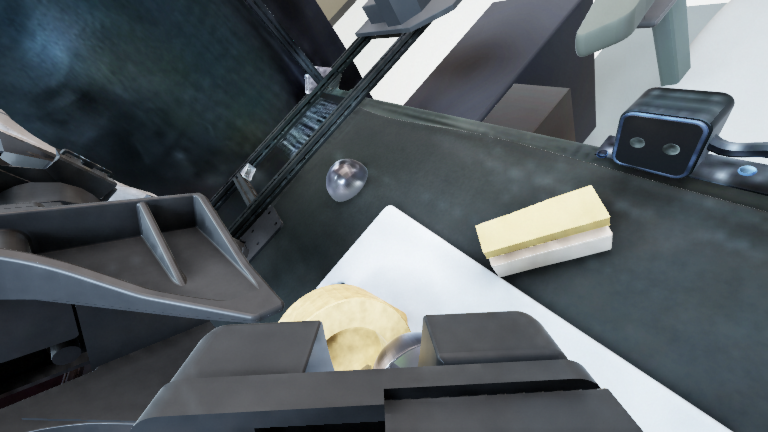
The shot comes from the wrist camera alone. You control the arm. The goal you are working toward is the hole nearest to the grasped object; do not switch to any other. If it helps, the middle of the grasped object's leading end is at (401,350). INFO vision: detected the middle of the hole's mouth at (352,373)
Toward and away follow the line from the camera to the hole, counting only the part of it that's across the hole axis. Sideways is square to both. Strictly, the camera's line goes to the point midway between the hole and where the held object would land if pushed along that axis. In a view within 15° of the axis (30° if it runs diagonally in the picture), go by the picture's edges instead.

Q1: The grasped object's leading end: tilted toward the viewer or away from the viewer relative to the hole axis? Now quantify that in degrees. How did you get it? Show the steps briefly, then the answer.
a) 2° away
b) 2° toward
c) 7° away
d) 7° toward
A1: If it were straight, the grasped object would be seen about 39° from end-on
It's seen about 46° from end-on
Its back end leans 46 - 39 = 7° away from the viewer, so its leading end points toward the viewer
Answer: d

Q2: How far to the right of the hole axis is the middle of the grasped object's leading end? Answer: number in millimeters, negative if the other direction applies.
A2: +28.0

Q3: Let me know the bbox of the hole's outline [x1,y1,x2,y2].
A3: [305, 327, 392, 420]

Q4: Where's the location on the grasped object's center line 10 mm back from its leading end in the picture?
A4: (408,363)

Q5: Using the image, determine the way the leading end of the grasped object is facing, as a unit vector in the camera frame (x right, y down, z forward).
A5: [-0.33, -0.26, 0.91]

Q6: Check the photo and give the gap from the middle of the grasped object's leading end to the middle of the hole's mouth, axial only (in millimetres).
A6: 11.8 mm

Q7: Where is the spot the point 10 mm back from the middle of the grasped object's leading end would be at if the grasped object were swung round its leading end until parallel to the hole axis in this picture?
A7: (410,358)

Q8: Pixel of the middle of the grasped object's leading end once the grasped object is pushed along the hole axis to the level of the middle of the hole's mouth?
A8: (392,342)
